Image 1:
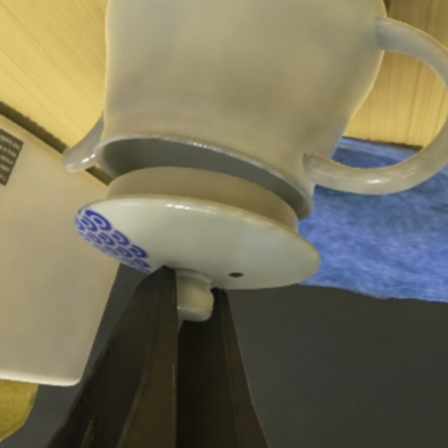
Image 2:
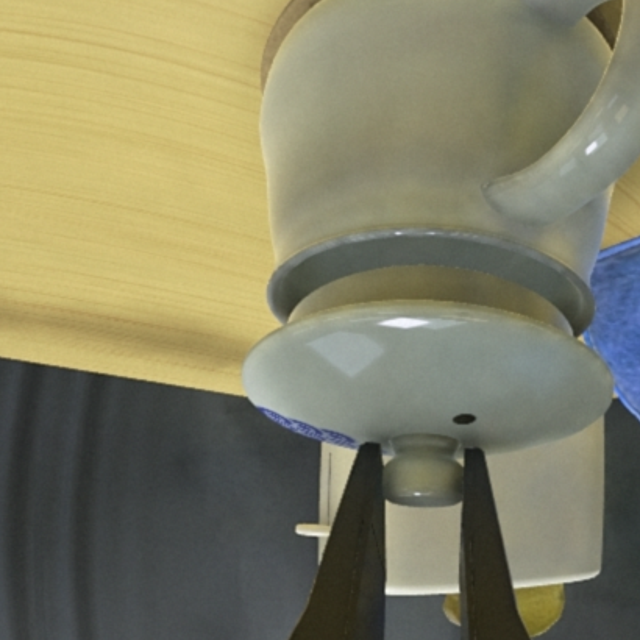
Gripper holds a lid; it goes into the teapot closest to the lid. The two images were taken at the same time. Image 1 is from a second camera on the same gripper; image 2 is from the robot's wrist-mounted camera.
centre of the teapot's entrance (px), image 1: [199, 187]
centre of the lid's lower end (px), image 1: [200, 209]
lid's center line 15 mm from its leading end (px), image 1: [191, 263]
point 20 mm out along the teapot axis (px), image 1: [180, 256]
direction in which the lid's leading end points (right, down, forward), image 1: [0.18, -0.86, 0.48]
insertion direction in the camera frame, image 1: [0.27, -0.89, 0.36]
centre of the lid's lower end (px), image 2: [429, 347]
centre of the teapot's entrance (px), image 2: [429, 319]
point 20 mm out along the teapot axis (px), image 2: [424, 422]
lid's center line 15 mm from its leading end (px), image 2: [425, 426]
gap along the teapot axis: 6.6 mm
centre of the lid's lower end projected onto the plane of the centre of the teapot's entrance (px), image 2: [431, 313]
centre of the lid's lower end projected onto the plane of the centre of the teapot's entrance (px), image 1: [206, 186]
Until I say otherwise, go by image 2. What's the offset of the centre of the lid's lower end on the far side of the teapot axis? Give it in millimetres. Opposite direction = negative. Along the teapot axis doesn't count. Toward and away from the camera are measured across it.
-2.8
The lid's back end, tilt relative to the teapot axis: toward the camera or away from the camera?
toward
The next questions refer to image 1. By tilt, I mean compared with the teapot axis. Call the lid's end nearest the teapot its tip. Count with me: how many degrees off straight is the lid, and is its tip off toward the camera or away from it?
7 degrees, away from the camera.
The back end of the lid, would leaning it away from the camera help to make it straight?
Yes
